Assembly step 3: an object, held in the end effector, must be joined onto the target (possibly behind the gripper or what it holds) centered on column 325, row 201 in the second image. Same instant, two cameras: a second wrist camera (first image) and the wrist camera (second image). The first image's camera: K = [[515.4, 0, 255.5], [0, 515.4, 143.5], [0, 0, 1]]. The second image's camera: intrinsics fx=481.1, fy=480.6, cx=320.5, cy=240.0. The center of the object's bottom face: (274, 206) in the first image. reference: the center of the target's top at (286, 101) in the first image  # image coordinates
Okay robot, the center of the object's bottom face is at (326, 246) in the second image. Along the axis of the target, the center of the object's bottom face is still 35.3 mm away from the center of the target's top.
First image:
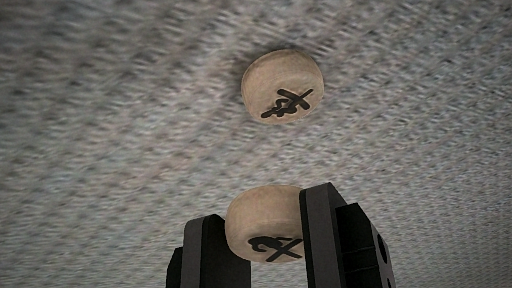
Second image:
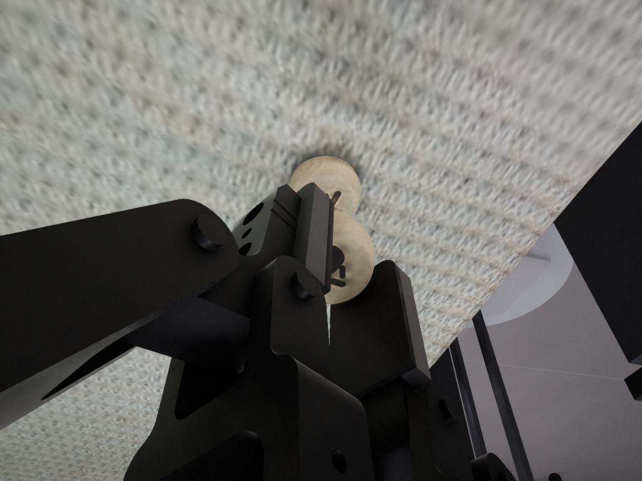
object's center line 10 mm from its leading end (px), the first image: (276, 243)
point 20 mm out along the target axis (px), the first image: (305, 155)
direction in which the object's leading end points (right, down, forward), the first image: [-0.03, -0.81, 0.58]
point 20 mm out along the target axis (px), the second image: (326, 242)
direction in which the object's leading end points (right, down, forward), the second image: [0.03, -0.54, 0.84]
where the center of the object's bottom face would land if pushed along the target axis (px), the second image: (324, 169)
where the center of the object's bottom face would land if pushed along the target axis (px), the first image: (244, 101)

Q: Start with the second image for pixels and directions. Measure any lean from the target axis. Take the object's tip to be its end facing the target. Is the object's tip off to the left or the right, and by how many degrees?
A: The right, 2°

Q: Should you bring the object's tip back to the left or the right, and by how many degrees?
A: The left, 2°

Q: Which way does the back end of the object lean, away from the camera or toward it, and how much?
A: Toward the camera, 11 degrees.

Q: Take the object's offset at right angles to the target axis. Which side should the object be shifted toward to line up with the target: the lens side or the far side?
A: the far side

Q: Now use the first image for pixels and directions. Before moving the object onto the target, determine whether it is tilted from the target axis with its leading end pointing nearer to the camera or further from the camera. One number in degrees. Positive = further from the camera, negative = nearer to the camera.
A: 3

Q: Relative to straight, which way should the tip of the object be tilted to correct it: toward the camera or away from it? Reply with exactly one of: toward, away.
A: toward
